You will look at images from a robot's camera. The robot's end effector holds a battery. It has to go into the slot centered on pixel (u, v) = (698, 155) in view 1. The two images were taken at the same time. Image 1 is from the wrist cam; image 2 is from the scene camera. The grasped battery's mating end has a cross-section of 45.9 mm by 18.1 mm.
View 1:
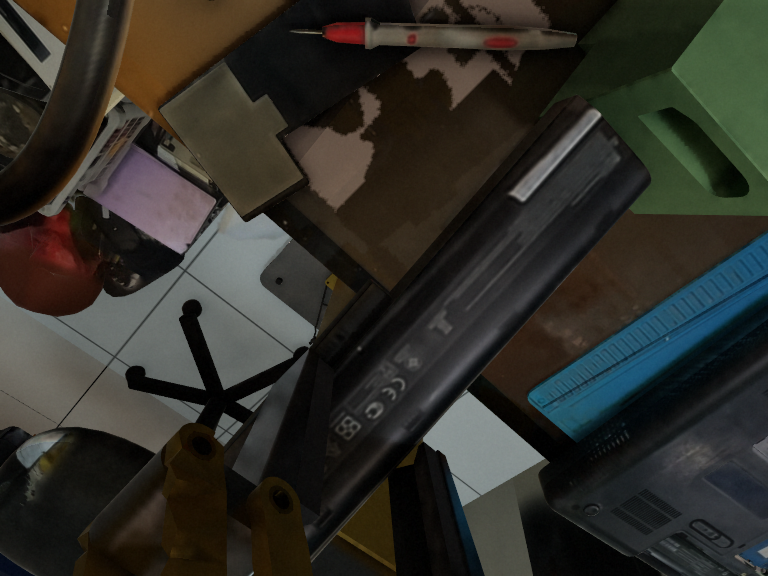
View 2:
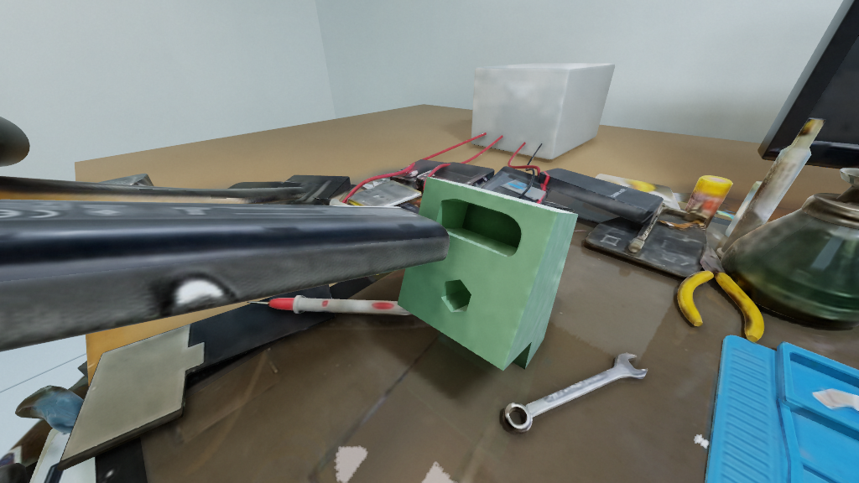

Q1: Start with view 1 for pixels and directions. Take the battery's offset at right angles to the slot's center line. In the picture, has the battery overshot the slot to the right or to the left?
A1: It has overshot to the left.
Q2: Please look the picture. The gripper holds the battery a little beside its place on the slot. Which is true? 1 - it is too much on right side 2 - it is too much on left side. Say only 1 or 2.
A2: 2
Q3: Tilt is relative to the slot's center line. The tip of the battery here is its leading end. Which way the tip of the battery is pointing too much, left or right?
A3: It points too much to the right.
